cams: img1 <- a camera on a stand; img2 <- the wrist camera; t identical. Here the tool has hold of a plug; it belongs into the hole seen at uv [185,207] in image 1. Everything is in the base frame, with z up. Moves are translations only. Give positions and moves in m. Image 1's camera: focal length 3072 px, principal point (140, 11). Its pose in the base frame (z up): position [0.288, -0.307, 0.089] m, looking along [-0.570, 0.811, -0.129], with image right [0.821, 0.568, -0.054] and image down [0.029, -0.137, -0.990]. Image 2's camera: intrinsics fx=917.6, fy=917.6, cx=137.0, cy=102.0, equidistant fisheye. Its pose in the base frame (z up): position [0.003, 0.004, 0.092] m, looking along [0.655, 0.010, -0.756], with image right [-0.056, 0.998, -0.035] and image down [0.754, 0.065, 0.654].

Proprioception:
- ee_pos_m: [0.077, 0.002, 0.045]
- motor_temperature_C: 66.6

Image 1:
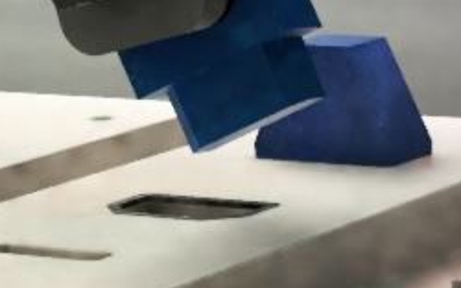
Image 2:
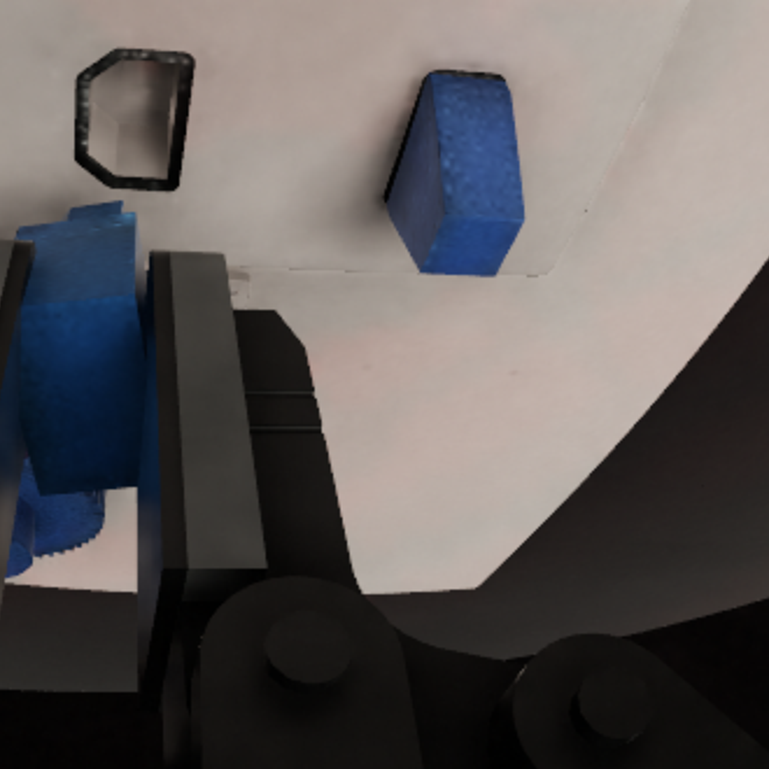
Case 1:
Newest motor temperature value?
66.6 C
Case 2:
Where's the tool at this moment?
[0.077, 0.002, 0.045]
